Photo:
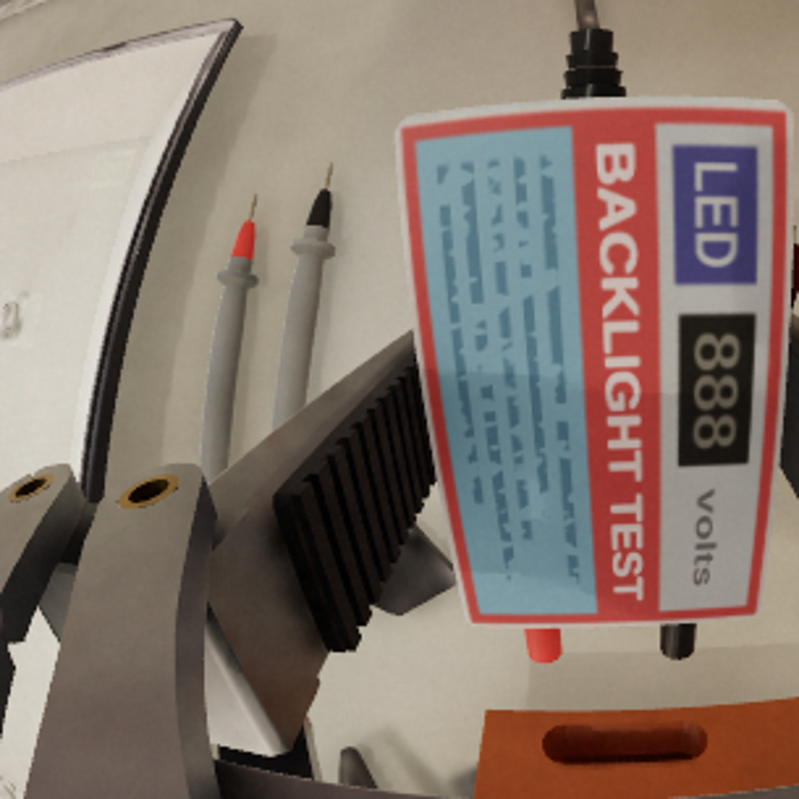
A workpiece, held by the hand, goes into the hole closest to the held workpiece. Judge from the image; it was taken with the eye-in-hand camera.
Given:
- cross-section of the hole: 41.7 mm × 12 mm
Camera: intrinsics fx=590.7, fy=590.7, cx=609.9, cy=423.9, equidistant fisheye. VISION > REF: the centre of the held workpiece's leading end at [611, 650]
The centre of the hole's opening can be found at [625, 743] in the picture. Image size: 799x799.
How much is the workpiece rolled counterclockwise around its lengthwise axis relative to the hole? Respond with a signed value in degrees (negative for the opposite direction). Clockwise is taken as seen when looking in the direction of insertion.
-0.2

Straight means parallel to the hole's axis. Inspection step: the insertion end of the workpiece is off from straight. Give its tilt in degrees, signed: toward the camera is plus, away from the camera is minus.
6.7°

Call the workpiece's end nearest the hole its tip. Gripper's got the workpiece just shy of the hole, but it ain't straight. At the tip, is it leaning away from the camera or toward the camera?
Toward

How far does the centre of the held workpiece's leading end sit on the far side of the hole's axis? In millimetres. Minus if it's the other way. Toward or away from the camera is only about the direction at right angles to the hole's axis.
8.7

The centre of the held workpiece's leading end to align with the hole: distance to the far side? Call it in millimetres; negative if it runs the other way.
-8.7

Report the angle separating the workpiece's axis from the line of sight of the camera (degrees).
45.1°

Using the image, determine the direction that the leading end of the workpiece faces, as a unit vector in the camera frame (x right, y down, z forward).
[0.03, 0.92, 0.39]

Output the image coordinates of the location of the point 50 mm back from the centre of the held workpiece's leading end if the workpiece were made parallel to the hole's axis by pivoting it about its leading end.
[605, 468]
